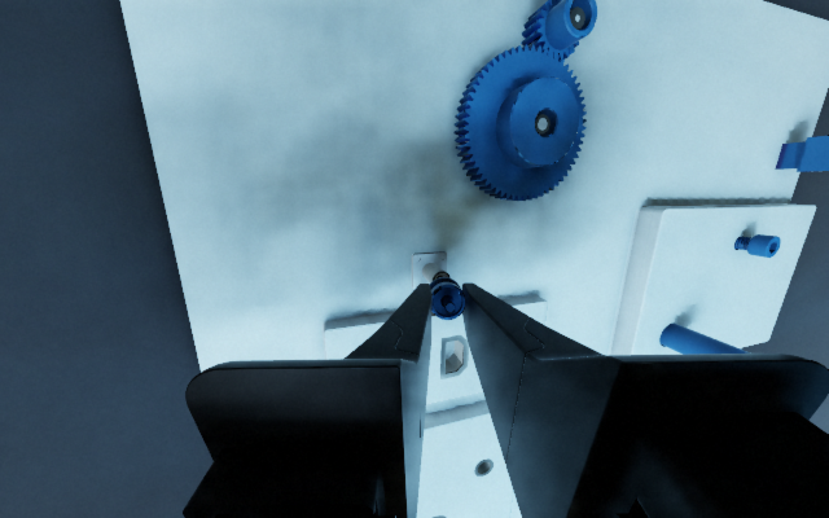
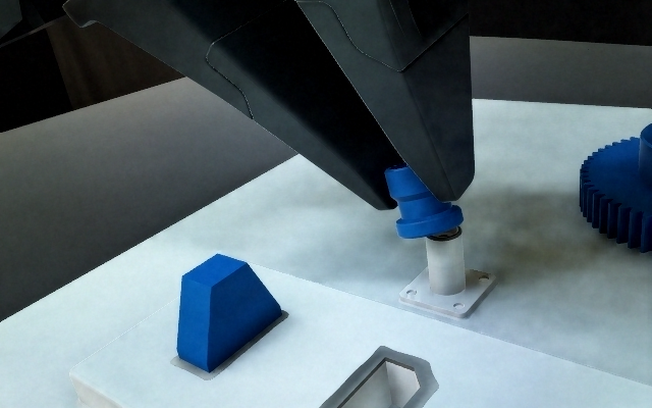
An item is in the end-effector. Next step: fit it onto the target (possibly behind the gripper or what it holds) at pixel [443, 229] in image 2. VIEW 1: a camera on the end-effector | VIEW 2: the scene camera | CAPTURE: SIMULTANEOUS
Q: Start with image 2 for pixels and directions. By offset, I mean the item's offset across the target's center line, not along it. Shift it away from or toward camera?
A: Away
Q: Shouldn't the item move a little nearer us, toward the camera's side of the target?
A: No
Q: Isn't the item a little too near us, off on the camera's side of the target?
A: Yes
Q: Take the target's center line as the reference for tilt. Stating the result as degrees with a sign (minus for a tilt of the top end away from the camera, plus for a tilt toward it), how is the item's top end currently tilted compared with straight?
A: -17°
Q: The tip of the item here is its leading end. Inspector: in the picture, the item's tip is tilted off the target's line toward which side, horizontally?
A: Right
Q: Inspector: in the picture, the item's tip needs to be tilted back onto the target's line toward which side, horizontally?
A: Left
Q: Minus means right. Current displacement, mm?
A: 2.6 mm
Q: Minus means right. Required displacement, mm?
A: -2.6 mm
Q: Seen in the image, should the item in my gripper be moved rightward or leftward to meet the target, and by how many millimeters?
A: Rightward, 2.6 mm
